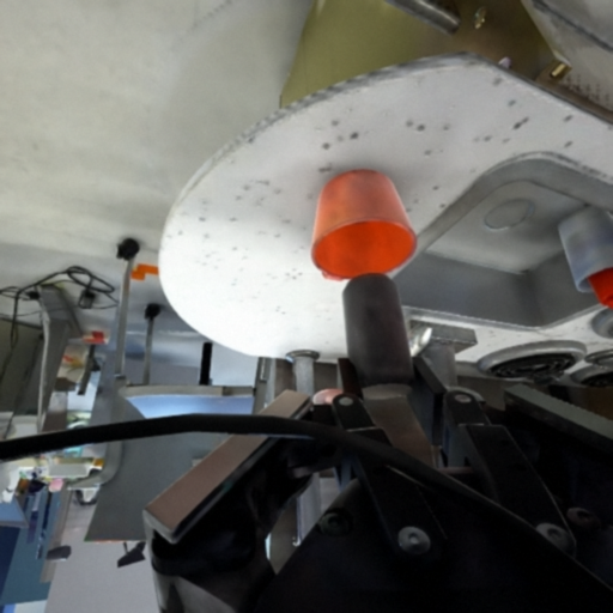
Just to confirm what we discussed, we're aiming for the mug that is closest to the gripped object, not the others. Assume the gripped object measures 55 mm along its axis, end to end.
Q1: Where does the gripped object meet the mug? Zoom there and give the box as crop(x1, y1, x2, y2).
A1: crop(210, 130, 530, 450)
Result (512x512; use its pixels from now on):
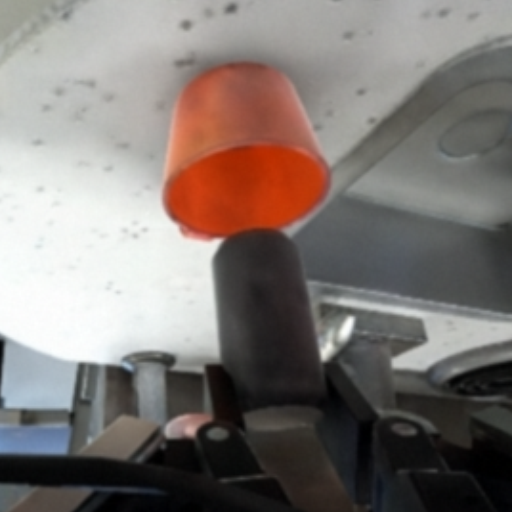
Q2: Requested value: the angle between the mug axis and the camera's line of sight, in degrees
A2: 56°
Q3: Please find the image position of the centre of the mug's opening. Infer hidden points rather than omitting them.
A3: (245, 196)
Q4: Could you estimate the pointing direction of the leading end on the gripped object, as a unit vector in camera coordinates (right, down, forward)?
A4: [-0.03, -0.87, 0.50]
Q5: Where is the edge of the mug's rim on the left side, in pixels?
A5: (169, 207)
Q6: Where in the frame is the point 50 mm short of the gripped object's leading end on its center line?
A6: (276, 402)
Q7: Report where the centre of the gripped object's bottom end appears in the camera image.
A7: (253, 249)
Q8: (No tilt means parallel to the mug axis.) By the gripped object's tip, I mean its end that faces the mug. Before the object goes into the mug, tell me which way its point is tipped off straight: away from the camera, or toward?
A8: Away
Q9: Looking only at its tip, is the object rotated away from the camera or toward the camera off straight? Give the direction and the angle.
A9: Away from the camera, 3°
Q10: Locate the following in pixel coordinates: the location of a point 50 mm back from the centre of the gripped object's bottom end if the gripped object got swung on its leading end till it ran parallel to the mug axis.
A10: (273, 405)
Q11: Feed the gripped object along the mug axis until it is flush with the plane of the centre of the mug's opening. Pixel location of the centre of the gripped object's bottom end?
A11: (246, 190)
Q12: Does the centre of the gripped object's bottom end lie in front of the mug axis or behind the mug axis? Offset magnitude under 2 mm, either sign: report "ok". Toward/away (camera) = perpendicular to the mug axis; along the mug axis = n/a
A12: in front
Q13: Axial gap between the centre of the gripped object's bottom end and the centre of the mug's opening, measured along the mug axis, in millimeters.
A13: 22.7 mm
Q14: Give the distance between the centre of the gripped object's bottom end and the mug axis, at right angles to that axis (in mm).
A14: 3.5 mm
